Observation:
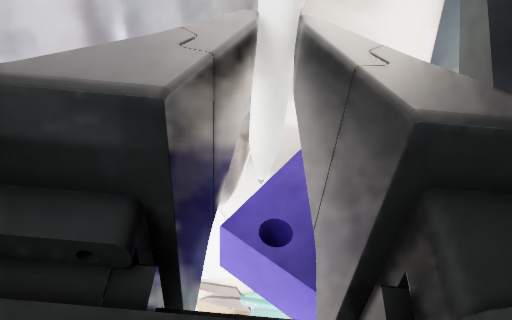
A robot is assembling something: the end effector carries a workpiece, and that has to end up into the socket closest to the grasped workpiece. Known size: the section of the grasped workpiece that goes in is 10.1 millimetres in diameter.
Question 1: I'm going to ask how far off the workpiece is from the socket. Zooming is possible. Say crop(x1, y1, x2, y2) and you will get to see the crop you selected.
crop(130, 90, 360, 320)
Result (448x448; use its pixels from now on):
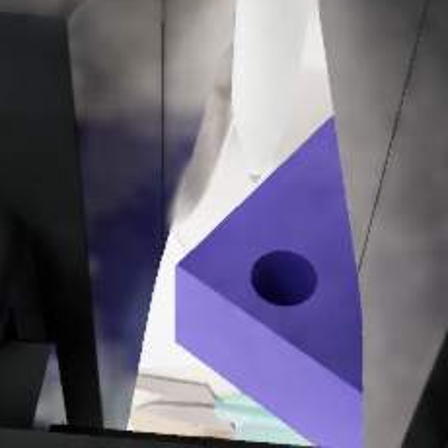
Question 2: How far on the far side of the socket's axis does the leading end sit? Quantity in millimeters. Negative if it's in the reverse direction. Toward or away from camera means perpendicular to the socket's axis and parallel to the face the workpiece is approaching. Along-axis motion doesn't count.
9.3
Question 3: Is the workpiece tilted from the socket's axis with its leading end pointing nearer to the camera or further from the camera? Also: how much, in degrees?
0 degrees
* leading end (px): [254, 182]
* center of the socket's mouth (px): [284, 277]
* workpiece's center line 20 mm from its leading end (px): [262, 99]
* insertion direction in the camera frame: [-0.06, 0.69, 0.72]
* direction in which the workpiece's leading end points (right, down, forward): [-0.06, 0.69, 0.72]
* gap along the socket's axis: 13.9 mm
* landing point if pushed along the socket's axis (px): [249, 231]
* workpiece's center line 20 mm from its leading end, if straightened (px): [262, 99]
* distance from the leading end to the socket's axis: 11.8 mm
